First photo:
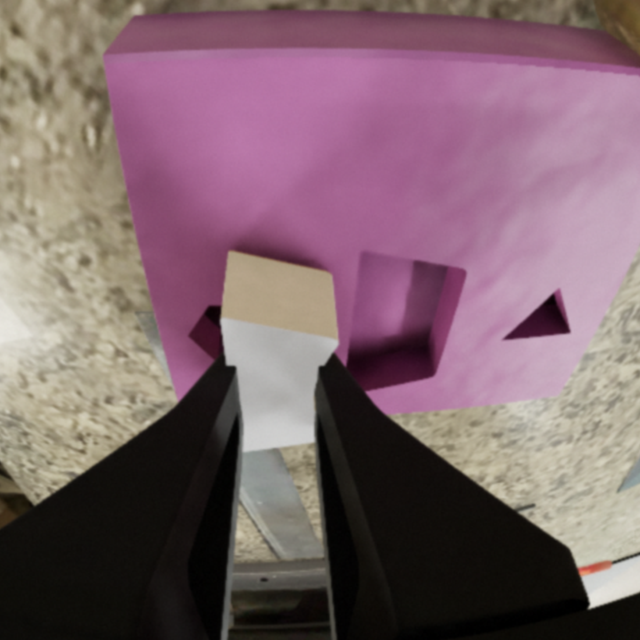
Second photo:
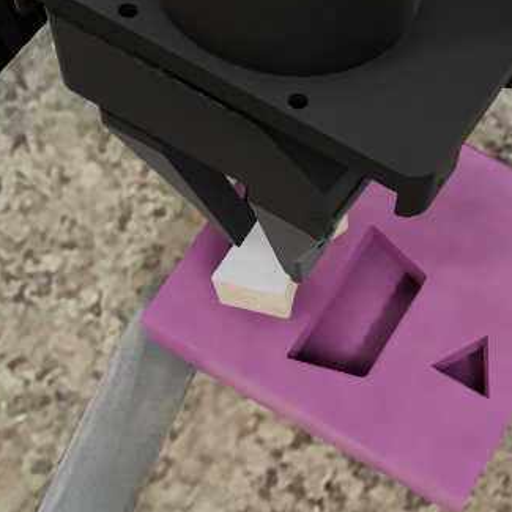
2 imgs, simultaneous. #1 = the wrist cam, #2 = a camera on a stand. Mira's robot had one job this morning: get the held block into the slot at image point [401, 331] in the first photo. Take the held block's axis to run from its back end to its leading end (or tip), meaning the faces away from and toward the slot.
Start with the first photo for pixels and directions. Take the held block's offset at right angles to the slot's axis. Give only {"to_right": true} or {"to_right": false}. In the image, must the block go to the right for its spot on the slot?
{"to_right": true}

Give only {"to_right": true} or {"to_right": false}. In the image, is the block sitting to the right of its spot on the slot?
{"to_right": false}

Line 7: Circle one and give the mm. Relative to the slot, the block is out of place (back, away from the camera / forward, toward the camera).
Forward, toward the camera, 6.8 mm
